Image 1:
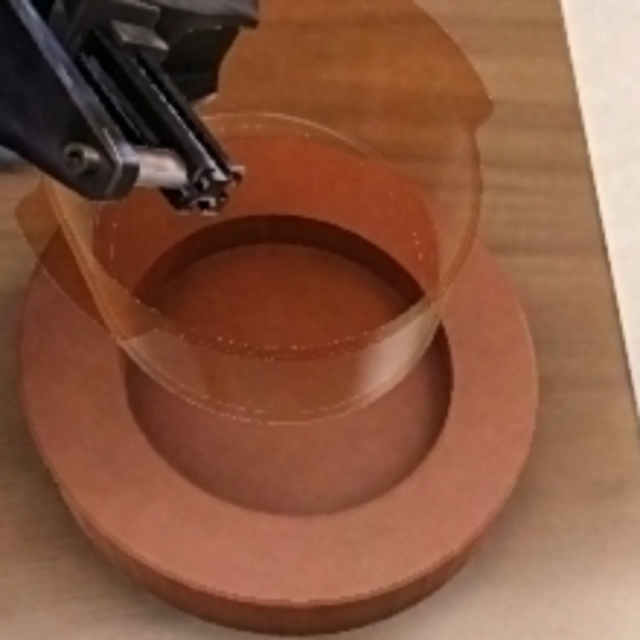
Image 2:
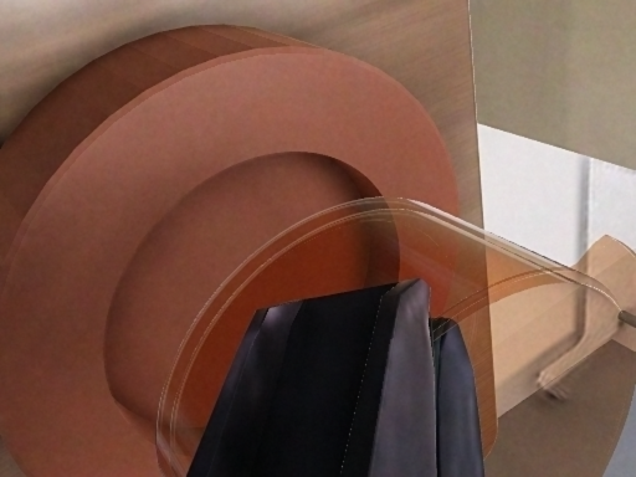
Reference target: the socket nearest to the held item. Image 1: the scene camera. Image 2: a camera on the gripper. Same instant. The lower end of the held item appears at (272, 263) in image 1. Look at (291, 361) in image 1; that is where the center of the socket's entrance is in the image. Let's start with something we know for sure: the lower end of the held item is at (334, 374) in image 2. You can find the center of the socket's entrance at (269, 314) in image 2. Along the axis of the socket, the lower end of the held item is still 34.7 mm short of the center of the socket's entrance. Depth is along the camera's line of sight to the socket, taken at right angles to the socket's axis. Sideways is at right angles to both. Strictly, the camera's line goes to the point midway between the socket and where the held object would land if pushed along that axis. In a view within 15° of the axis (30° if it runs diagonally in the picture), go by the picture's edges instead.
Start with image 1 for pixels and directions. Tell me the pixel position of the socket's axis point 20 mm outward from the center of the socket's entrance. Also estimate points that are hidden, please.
(291, 323)
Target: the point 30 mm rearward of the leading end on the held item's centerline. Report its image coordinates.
(270, 185)
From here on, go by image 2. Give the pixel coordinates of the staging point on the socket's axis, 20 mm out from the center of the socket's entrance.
(314, 353)
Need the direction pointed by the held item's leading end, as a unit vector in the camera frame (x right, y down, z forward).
[-0.56, -0.39, 0.73]
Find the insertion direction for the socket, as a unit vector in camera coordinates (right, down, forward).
[-0.56, -0.37, 0.74]
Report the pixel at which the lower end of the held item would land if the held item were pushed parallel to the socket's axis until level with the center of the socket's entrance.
(251, 299)
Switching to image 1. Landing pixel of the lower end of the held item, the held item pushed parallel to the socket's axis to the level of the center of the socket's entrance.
(274, 337)
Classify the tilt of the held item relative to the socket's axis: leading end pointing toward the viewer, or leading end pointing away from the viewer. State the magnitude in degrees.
away, 1 deg
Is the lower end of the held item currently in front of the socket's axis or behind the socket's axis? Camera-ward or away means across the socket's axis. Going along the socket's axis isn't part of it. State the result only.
behind
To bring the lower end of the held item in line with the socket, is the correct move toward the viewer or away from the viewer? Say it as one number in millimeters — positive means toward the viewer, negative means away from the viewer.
6.4
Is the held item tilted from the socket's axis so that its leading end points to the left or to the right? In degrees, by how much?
0 deg
